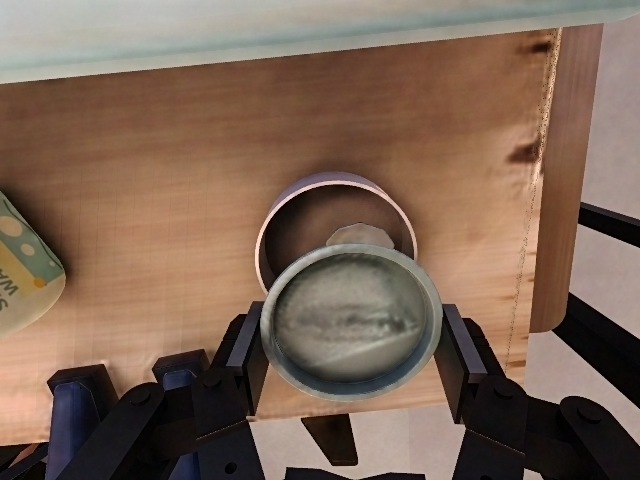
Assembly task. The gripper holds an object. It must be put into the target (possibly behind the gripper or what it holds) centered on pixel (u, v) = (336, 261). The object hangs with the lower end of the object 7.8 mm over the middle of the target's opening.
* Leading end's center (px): [349, 317]
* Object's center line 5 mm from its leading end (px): [351, 324]
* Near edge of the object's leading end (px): [337, 248]
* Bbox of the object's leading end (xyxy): [275, 247, 423, 377]
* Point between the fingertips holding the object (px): [351, 322]
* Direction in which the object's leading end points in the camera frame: [-0.04, -0.34, 0.94]
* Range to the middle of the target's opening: 13.5 cm
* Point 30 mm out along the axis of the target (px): [342, 299]
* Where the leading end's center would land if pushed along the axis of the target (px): [347, 306]

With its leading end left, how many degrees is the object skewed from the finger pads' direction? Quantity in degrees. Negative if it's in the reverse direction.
6

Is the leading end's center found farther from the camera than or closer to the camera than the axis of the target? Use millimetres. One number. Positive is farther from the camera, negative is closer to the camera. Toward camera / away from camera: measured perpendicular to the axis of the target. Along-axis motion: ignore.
20.1

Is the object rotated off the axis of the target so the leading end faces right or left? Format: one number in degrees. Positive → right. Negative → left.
-1

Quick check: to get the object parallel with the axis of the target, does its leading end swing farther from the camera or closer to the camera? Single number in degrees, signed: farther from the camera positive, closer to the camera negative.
1

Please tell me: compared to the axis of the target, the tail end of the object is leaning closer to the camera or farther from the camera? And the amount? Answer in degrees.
Farther, 1°
